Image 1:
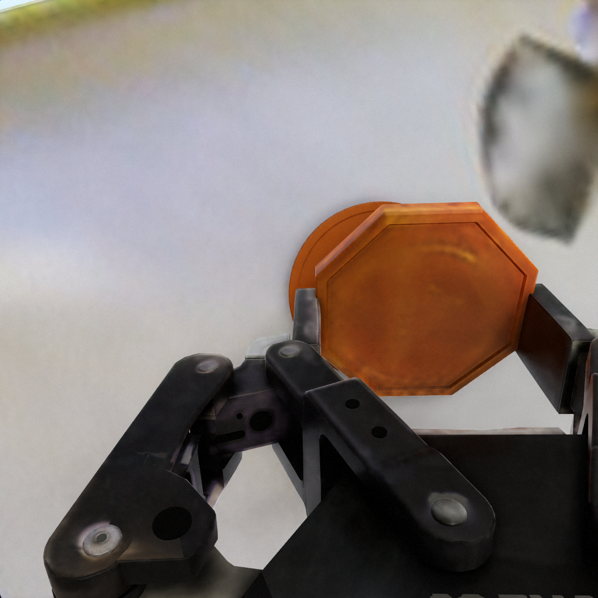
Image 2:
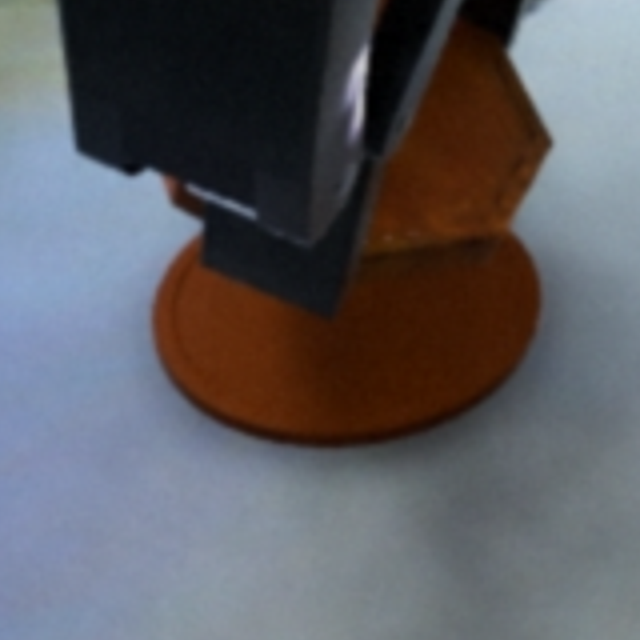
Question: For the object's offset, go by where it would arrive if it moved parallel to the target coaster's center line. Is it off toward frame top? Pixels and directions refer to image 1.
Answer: Yes
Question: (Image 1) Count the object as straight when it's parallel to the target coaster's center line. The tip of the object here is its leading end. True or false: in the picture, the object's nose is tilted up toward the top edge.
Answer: True
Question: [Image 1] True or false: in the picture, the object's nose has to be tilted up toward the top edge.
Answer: False
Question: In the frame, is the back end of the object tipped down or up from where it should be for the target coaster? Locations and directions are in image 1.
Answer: down
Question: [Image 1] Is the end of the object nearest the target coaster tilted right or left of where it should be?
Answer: right
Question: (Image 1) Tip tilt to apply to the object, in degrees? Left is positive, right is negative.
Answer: +5°
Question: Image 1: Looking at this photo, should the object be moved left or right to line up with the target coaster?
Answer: It should be moved left.
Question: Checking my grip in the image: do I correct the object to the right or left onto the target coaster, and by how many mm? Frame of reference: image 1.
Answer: Left, 4 mm
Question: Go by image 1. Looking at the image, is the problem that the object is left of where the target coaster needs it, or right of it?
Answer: It's right of it.
